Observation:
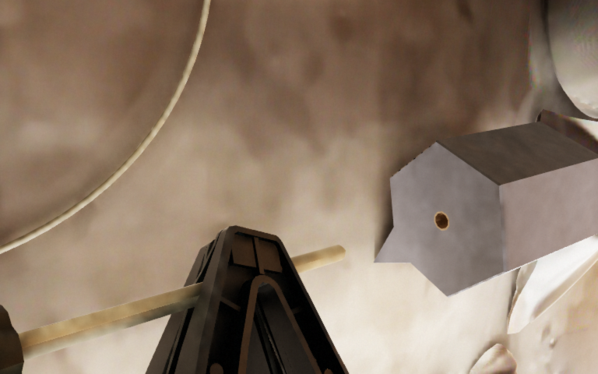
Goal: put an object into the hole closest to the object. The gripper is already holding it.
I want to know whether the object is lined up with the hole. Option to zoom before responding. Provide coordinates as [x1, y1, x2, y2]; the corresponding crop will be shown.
[240, 80, 530, 370]
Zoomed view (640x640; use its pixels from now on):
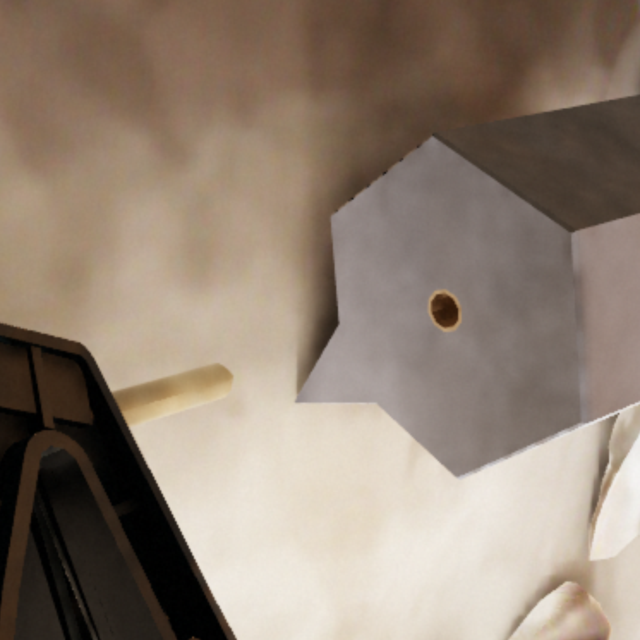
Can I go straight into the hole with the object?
No. Swing the object's back end 15° away from the camera, pivoting on its leading end. Move the object 4.1 mm away from the camera. Then slide it straight in.
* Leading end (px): (233, 375)
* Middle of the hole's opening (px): (444, 310)
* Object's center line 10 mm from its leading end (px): (177, 392)
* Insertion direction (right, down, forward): [0.81, -0.17, 0.56]
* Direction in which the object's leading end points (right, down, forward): [0.65, -0.09, 0.75]
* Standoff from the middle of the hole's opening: 39.4 mm
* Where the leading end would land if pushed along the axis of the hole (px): (467, 304)
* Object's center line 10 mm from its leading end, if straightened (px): (161, 397)
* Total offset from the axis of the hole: 4.1 mm
